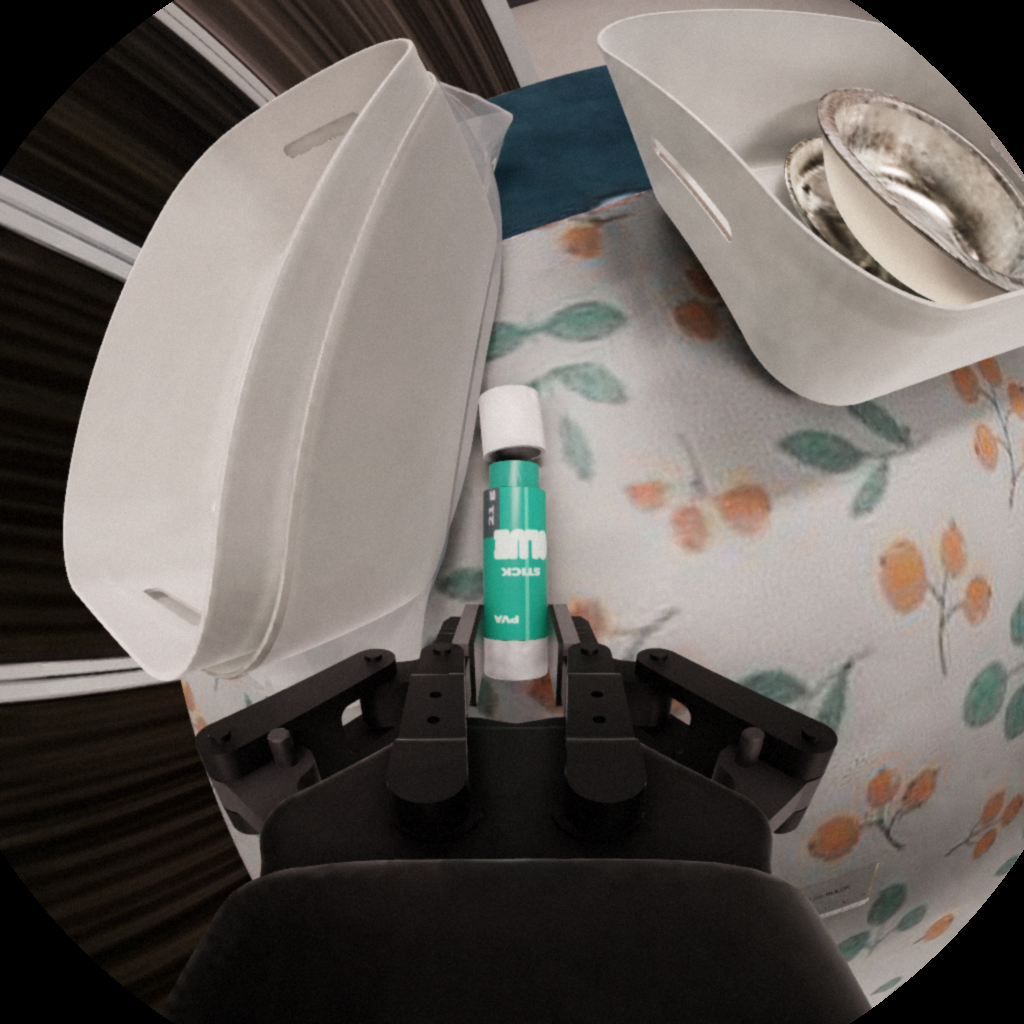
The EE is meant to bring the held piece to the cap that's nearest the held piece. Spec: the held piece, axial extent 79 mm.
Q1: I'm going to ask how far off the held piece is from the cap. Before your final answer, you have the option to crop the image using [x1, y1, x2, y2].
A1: [360, 390, 640, 670]
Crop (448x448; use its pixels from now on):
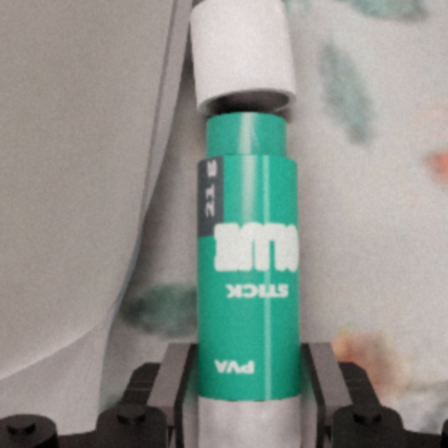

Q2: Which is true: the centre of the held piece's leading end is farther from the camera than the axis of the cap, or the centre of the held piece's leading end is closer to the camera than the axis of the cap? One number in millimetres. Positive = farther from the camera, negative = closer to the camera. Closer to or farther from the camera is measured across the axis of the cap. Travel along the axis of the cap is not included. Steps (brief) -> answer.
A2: Leading end at (246, 122), cap at (247, 104)
Gap along the axis ≈ 4.0 mm
Pushed straight in, it lands at (244, 106)
Its miss has a component of 2.0 px farther from the camera
Scale that way ≈ 1.12 px/mm
Offset = 2.0 / 1.12 = 1.8 mm
=> +1.8

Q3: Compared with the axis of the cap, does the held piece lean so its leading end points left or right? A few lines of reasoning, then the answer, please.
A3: Leading end at (246, 122)
50 mm back along its center line: (248, 331)
If it were straight, that would be at (268, 330)
The difference has a component of 20.3 px left
At about 4.28 px/mm, that's 20.3 / 4.28 = 4.7 mm
Its rear end leans asin(4.7 / 50) = 5° that way, so its leading end points right
=> Right

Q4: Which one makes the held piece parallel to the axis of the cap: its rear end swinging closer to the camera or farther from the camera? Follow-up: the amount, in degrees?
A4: 1° farther
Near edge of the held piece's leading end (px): (245, 111)
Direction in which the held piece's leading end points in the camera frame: [-0.01, -0.99, 0.15]
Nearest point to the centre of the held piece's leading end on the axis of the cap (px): (249, 120)
